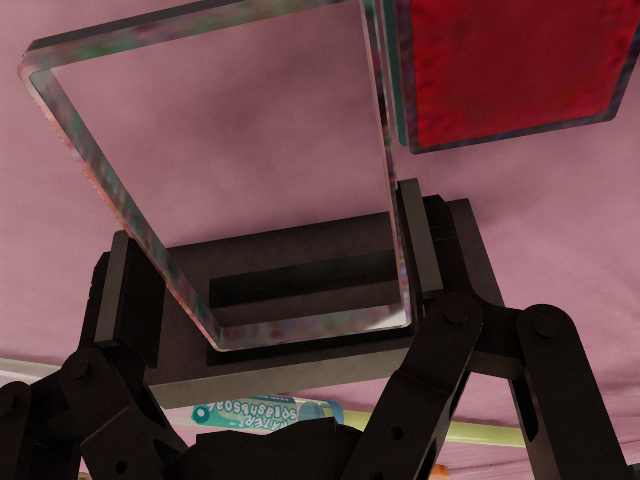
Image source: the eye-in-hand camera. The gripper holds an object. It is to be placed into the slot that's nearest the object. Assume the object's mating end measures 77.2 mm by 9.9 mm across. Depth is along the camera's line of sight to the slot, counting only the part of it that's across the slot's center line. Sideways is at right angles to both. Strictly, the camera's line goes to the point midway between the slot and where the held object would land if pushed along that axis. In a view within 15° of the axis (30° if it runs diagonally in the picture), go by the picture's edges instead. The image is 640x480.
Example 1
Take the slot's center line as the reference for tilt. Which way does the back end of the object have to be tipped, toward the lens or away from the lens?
Toward the lens
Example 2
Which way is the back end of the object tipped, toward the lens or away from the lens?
Away from the lens
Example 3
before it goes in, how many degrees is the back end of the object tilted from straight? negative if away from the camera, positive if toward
-4.6°
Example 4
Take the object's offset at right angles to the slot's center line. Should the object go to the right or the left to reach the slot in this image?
The left
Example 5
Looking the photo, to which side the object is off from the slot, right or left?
Right
